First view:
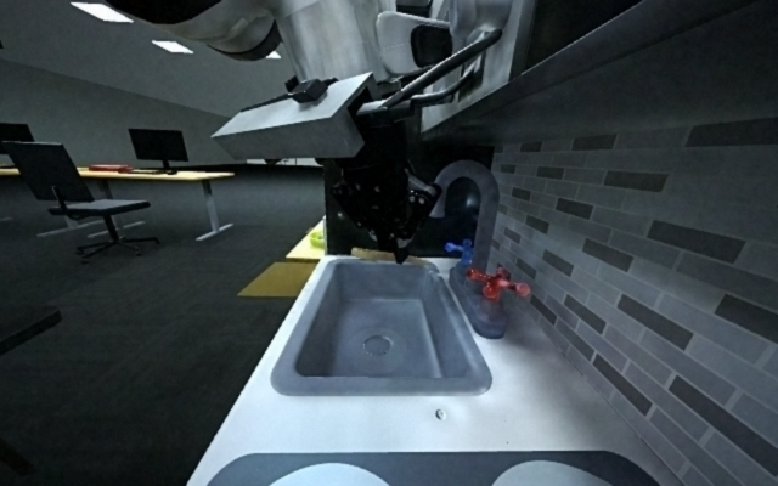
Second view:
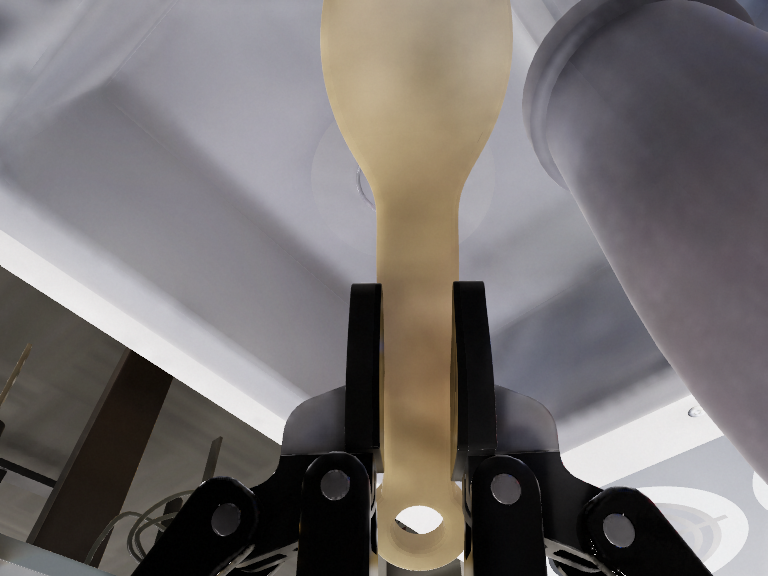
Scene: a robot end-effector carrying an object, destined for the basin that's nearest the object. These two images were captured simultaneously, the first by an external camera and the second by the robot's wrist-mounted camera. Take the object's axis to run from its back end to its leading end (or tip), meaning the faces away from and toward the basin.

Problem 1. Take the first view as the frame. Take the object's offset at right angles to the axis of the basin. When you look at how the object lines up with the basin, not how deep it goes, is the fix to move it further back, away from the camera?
No
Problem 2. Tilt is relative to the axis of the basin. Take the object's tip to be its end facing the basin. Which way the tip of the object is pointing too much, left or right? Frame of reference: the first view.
It points too much to the left.
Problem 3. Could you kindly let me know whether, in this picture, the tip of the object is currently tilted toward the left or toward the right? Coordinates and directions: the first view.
The tip is tilted toward the left.
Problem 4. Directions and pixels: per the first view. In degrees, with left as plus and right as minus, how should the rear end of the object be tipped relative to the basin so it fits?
+11°
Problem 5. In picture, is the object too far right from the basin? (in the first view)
Yes
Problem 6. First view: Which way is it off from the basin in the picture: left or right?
Right
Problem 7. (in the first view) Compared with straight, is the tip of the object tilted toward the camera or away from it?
The tip is tilted 18° toward the camera.
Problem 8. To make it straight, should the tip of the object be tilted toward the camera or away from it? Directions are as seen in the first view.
The tip should be tilted 18° away from the camera.
